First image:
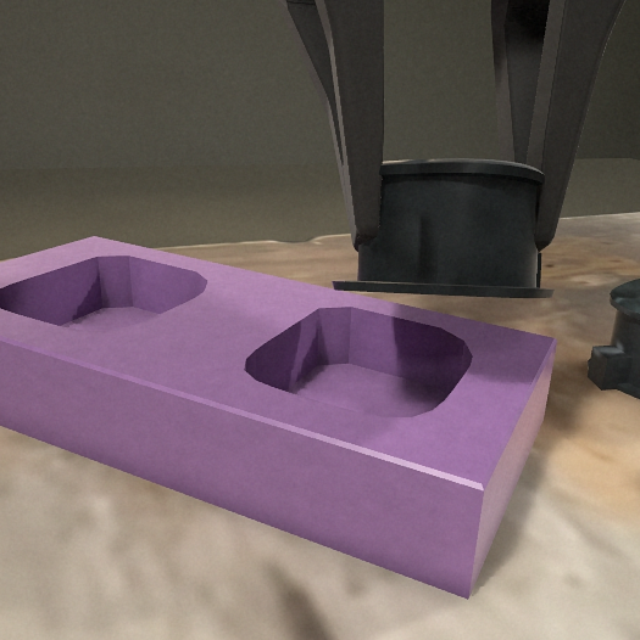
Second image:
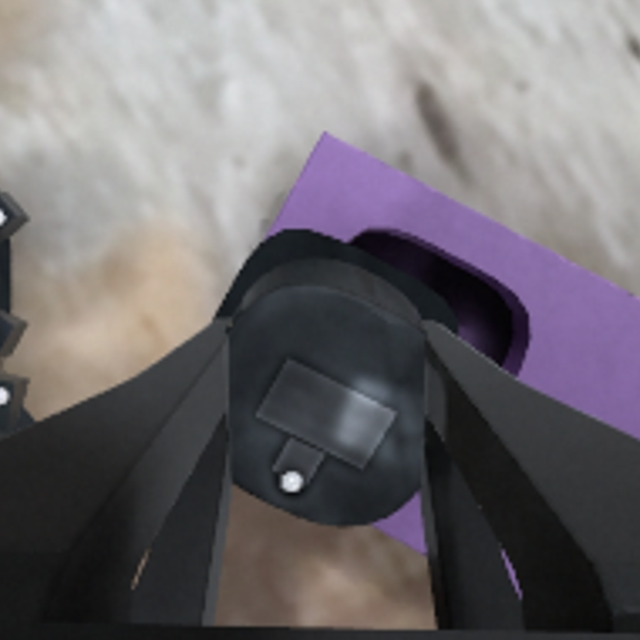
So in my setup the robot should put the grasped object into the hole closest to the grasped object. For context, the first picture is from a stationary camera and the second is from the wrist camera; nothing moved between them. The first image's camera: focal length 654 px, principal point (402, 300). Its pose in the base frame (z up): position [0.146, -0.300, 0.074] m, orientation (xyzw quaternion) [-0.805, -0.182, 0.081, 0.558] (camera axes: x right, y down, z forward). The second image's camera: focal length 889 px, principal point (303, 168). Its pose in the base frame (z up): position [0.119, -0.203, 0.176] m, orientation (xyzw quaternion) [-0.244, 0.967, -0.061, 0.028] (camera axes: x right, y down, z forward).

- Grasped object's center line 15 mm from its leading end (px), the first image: (452, 210)
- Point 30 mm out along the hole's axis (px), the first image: (376, 195)

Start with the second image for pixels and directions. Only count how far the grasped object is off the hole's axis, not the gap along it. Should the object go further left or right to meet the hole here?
right

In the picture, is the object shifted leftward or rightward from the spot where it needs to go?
It's shifted leftward.
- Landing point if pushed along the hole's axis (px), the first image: (442, 357)
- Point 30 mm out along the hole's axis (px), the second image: (422, 372)
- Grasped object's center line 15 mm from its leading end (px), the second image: (320, 402)
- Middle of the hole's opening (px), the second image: (403, 356)
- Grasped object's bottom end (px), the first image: (449, 293)
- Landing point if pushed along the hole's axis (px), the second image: (321, 351)
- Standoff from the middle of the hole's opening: 12.9 mm
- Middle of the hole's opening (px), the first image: (367, 354)
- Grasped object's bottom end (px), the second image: (321, 357)

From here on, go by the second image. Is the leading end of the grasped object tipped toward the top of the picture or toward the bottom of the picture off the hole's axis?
Up

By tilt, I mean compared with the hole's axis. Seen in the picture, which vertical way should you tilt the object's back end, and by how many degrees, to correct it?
Up, 20°

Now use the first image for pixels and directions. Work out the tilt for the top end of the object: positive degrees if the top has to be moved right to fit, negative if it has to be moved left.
+3°

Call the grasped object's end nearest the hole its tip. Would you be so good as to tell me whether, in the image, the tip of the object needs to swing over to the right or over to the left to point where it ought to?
It needs to swing 3° over to the left.

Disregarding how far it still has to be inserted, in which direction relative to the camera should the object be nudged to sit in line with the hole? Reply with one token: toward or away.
toward

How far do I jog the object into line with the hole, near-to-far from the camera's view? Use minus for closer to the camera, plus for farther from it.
-1.3 mm

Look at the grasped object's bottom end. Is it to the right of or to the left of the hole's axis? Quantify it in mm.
14.1 mm right

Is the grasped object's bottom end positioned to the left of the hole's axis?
No
